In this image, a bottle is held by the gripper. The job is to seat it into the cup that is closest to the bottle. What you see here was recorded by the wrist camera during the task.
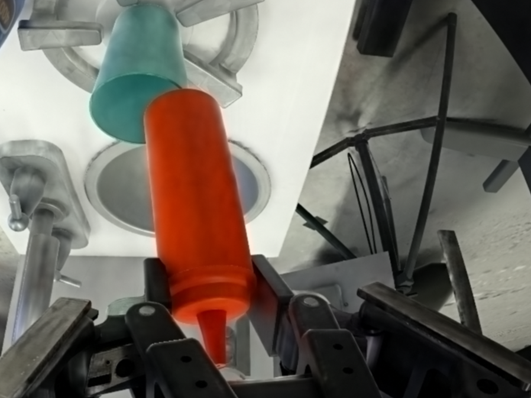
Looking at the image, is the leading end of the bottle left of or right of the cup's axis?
right
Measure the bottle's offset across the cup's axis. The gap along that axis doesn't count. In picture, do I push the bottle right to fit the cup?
No
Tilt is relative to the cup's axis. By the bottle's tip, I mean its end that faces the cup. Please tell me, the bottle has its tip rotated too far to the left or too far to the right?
Too far to the left.
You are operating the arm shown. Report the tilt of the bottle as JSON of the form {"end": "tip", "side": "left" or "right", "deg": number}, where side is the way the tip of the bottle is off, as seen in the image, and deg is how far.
{"end": "tip", "side": "left", "deg": 7}
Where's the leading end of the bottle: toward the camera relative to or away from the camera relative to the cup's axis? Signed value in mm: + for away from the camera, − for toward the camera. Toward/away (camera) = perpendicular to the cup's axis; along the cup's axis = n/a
-5.9
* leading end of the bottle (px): x=182, y=115
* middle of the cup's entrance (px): x=140, y=111
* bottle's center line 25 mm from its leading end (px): x=189, y=158
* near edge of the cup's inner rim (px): x=140, y=74
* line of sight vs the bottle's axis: 47 degrees
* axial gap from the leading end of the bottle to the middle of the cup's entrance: 7.2 mm
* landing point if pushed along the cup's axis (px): x=182, y=104
